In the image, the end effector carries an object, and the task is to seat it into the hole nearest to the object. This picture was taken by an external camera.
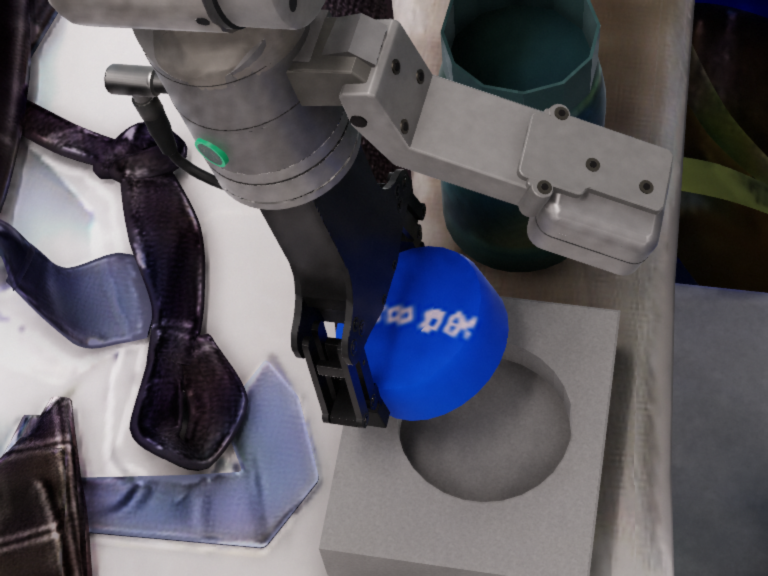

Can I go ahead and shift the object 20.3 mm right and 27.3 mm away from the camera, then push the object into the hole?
No. That move goes the wrong way. Tilt the object's top 24 deg right and 8 deg toward the camera, pivoting on its bottom. Shift the object 20.3 mm right and 27.3 mm toward the camera. Then slide it straight in.
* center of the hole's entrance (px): [484, 418]
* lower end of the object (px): [433, 346]
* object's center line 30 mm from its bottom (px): [402, 312]
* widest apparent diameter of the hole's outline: 175 px
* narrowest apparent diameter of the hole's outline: 161 px
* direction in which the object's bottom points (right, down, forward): [0.47, 0.51, 0.72]
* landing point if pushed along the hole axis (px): [435, 366]
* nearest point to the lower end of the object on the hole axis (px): [483, 399]
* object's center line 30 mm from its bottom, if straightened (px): [430, 315]
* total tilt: 25 deg
